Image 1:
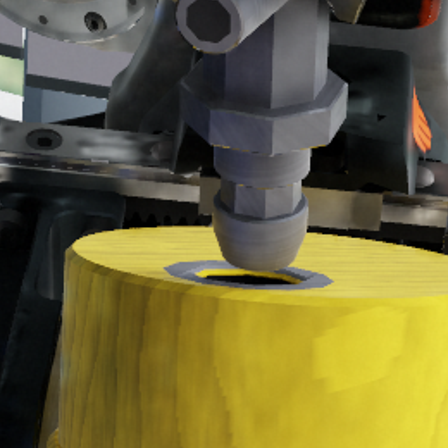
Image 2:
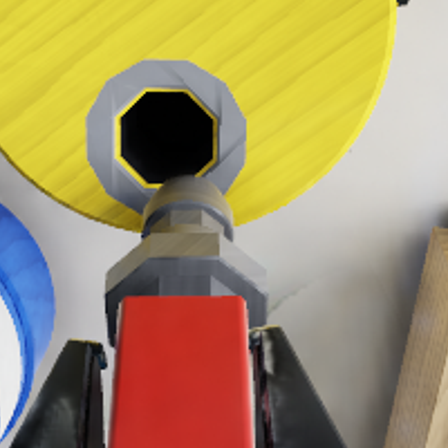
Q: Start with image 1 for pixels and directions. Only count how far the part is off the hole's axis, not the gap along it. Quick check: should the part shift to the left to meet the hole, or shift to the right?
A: It should shift to the left.
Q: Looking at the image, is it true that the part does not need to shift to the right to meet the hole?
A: Yes
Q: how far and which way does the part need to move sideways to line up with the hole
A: 1.1 mm left
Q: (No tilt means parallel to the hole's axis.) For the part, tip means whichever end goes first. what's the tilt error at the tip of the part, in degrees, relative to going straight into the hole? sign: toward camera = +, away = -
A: -20°
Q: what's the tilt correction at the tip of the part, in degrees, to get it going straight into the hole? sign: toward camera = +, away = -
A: +20°
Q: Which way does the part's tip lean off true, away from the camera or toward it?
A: Away
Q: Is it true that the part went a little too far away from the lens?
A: No
